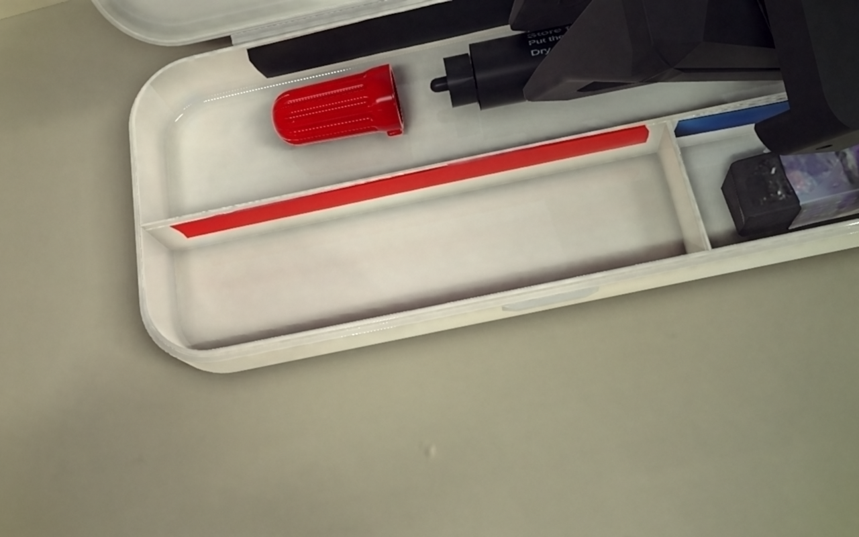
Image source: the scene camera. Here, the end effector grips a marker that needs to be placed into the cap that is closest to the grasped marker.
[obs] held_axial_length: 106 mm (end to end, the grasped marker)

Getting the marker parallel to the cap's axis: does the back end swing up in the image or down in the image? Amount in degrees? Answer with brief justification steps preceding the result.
Leading end at (429, 86)
20 mm back along its center line: (502, 72)
If it were straight, that would be at (501, 71)
The difference has a component of 0.6 px down in the image
At about 3.77 px/mm, that's 0.6 / 3.77 = 0.2 mm
Its back end leans asin(0.2 / 20) = 1° that way, so its leading end points up in the image
Answer: up, 1°
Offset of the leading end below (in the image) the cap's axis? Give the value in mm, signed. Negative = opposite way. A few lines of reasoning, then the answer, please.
Leading end at (429, 86), cap at (396, 97)
Gap along the axis ≈ 9.3 mm
Pushed straight in, it lands at (396, 93)
Its miss has a component of 3.4 px up in the image
Scale that way ≈ 3.75 px/mm
Offset = 3.4 / 3.75 = 0.9 mm
Answer: -0.9
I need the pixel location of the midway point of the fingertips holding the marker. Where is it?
(537, 60)
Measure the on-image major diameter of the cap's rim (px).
56 px
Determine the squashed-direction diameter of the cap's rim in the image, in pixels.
3 px
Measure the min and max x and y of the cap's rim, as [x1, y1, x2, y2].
[390, 69, 402, 124]
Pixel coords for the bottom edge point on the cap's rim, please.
(402, 124)
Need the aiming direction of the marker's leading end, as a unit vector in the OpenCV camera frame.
[-0.98, 0.18, 0.06]
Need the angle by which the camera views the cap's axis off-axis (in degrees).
87°
